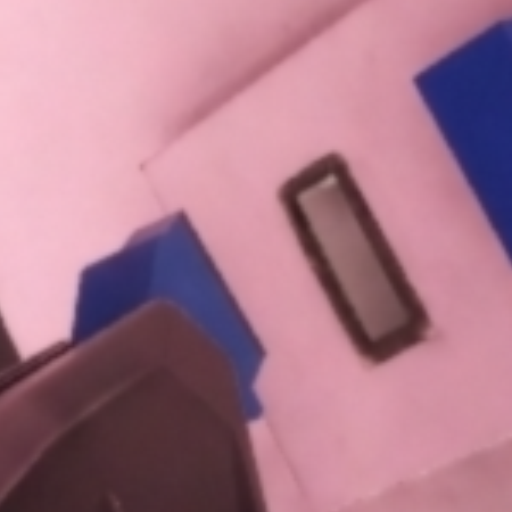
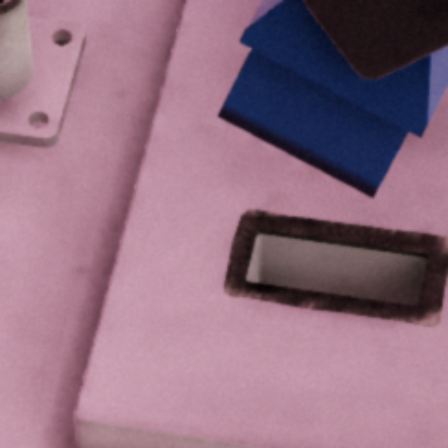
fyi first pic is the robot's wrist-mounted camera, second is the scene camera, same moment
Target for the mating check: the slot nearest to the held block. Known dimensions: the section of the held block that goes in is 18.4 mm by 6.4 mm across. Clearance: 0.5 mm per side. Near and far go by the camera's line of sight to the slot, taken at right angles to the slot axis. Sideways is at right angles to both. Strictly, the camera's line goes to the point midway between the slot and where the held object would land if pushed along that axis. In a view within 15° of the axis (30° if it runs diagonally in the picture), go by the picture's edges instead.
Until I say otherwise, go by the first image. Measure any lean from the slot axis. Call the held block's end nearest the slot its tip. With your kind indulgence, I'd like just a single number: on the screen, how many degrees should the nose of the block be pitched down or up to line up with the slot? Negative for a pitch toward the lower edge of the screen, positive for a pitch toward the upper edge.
-18.1°
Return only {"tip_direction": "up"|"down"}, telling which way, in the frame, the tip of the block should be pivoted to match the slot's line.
{"tip_direction": "down"}
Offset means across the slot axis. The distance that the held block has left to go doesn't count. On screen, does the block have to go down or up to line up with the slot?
Down
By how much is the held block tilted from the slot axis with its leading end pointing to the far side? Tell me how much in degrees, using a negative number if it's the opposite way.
20.6
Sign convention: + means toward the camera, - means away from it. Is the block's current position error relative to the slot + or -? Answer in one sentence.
The error is -.
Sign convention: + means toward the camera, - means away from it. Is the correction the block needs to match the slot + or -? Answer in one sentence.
The correction is +.
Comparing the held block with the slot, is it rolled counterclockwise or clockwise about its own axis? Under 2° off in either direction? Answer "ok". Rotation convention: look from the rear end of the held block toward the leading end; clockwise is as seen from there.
Clockwise
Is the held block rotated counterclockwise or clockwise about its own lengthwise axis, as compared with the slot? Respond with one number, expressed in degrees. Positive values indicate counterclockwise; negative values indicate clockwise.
-8.7
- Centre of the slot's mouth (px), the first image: [350, 259]
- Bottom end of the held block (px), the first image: [200, 292]
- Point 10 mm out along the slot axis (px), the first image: [297, 281]
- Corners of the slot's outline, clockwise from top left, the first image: [291, 198], [332, 172], [411, 322], [367, 345]
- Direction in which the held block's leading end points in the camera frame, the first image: [0.27, -0.28, 0.92]
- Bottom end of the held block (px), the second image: [303, 142]
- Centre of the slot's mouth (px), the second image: [336, 267]
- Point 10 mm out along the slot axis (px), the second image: [336, 212]
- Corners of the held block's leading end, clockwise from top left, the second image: [234, 86], [388, 168], [373, 198], [217, 116]
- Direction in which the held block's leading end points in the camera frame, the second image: [-0.38, 0.70, 0.60]
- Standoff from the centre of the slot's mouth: 23 mm
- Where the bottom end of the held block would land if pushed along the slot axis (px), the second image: [306, 273]
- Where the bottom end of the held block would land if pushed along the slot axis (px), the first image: [329, 240]
